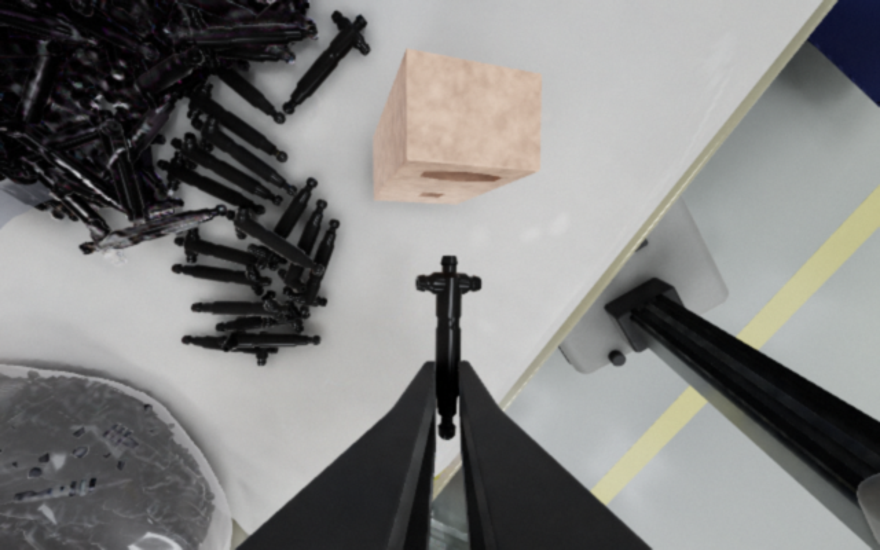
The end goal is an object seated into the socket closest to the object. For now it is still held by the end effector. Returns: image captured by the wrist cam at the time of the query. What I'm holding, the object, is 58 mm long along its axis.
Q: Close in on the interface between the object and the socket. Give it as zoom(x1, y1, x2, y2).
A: zoom(200, 50, 620, 470)
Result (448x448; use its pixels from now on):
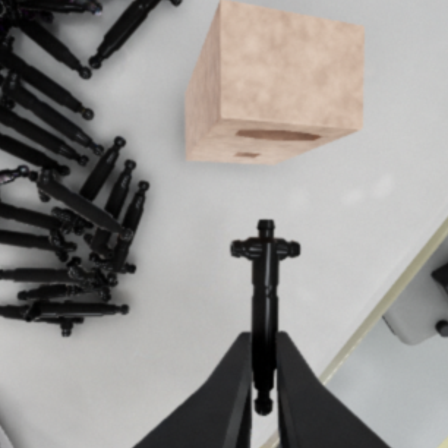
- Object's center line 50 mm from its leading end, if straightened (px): (265, 381)
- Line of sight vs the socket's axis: 77.3°
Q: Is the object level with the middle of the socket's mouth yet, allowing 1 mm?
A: No
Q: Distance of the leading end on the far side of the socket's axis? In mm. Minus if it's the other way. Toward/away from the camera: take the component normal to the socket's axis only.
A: -0.6
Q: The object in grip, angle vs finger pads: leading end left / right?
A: Right
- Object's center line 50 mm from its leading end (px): (263, 386)
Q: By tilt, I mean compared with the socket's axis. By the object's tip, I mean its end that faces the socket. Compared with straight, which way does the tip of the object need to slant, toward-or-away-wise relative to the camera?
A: Toward the camera
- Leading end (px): (266, 219)
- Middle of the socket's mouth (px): (278, 135)
